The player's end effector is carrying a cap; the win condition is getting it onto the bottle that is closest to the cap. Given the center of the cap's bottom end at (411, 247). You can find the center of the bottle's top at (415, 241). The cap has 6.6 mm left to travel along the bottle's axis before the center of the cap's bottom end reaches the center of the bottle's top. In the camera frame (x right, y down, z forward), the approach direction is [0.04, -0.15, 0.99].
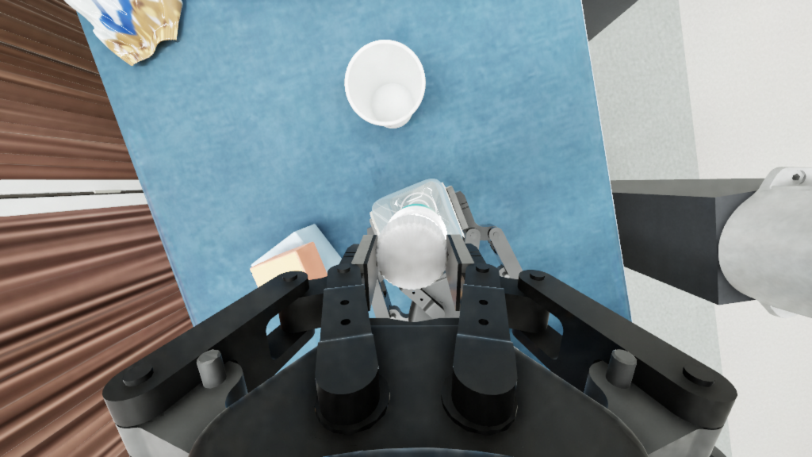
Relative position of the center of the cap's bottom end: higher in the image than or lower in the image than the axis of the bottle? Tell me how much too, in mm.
lower, 2 mm

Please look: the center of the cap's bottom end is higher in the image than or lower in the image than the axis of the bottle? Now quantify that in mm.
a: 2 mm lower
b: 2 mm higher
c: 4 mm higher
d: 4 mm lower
a

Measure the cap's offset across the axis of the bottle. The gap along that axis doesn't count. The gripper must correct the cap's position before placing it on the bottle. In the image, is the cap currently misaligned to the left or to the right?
To the left

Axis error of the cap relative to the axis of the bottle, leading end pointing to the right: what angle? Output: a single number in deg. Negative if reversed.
-1

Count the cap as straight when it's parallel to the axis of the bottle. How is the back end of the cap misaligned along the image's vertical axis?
Tilted down
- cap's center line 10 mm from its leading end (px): (411, 255)
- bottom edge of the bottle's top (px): (415, 268)
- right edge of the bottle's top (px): (443, 241)
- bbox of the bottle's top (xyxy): [388, 214, 442, 268]
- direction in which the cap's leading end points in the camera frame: [0.02, -0.35, 0.94]
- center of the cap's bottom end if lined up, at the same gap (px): (415, 244)
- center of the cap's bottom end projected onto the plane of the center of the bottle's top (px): (411, 244)
